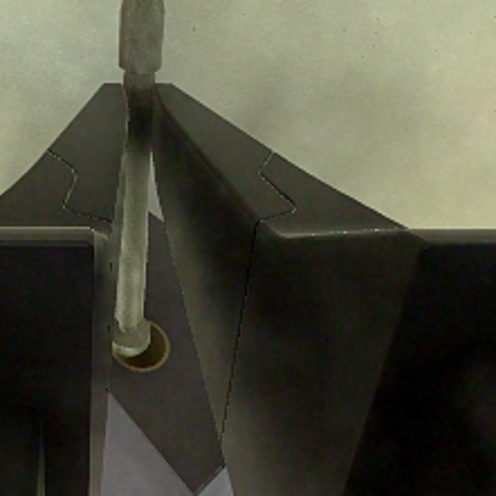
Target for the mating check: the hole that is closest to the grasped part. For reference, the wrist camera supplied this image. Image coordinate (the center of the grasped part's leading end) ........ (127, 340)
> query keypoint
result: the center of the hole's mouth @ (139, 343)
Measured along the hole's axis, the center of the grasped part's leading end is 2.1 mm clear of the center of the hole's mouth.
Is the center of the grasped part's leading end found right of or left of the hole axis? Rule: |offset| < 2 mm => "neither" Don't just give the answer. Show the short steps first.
Leading end at (127, 340), hole at (139, 343)
Gap along the axis ≈ 2.1 mm
Pushed straight in, it lands at (126, 347)
Its miss has a component of 12.3 px left
Scale that way ≈ 4.26 px/mm
Offset = 12.3 / 4.26 = 2.9 mm
=> Left
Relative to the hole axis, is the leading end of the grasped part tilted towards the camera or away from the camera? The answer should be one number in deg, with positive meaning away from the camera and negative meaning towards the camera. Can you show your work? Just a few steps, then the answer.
If it were straight, the grasped part would be seen about 41° from end-on
It's seen about 41° from end-on
Its tail end leans 41 - 41 = 0°
=> 0
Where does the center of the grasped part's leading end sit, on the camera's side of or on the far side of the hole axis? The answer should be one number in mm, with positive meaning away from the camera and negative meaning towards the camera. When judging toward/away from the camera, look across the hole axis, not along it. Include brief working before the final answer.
Leading end at (127, 340), hole at (139, 343)
Gap along the axis ≈ 2.1 mm
Pushed straight in, it lands at (126, 347)
Its miss has a component of 6.0 px towards the camera
Scale that way ≈ 3.73 px/mm
Offset = 6.0 / 3.73 = 1.6 mm
=> -1.6
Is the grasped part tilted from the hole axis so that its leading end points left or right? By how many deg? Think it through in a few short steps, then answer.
Leading end at (127, 340)
50 mm back along its center line: (135, 156)
If it were straight, that would be at (138, 156)
The difference has a component of 3.0 px left
At about 4.93 px/mm, that's 3.0 / 4.93 = 0.6 mm
Its tail end leans asin(0.6 / 50) = 1° that way, so its leading end points right
=> Right, 1°
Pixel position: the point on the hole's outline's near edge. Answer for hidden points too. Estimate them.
(137, 367)
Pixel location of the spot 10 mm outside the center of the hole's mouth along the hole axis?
(141, 311)
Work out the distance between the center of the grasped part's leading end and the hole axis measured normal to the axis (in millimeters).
3.3 mm
